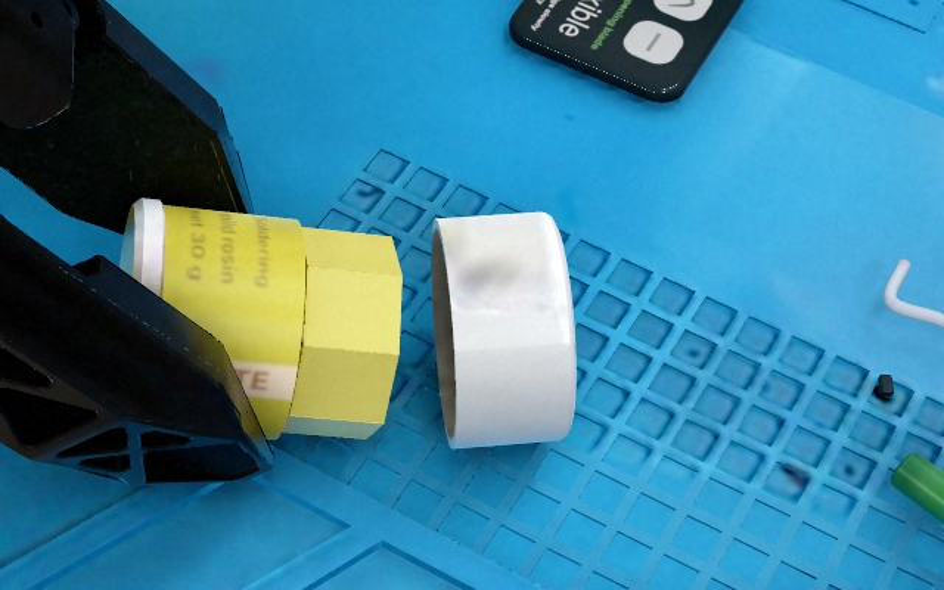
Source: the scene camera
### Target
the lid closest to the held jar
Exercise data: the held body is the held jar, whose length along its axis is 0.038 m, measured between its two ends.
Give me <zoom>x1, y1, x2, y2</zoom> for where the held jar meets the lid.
<zoom>140, 110, 510, 480</zoom>
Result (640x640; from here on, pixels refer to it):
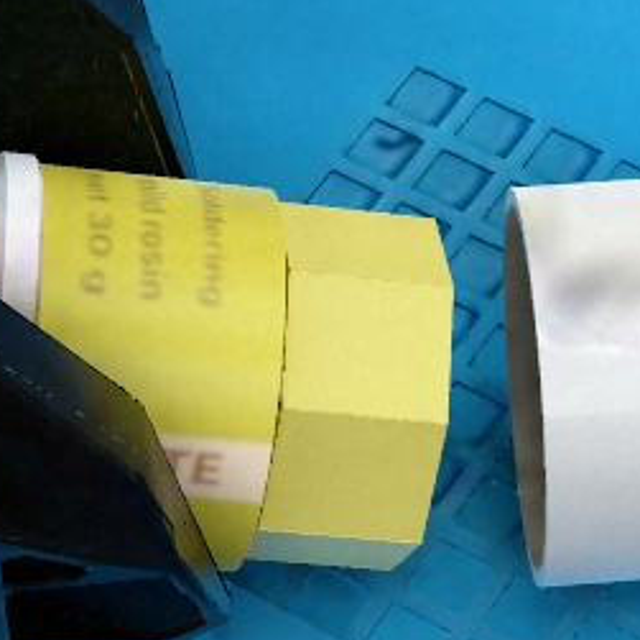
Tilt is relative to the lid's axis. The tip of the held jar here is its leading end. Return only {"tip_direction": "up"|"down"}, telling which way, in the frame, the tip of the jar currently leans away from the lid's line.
{"tip_direction": "down"}
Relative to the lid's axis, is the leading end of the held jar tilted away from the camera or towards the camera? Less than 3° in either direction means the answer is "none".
Away
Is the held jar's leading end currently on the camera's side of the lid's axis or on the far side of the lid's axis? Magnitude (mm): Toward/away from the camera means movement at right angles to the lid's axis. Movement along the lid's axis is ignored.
Can't tell exactly from this view: probably between 10.0 mm to the camera's side and 2.0 mm to the far side. A closer look or another angle would help.
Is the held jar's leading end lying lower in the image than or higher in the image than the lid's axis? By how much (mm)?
0.0 mm
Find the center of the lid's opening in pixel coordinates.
(524, 387)
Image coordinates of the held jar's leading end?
(413, 395)
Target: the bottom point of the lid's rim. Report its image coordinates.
(537, 573)
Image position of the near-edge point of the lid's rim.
(540, 386)
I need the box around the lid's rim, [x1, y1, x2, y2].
[504, 202, 545, 570]
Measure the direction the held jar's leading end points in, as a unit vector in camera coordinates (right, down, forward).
[0.96, 0.10, 0.24]
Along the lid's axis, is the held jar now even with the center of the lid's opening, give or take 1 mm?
No
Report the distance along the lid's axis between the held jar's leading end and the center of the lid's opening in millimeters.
9.6 mm
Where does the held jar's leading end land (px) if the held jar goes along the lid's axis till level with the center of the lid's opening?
(524, 387)
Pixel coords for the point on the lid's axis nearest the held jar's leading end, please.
(413, 395)
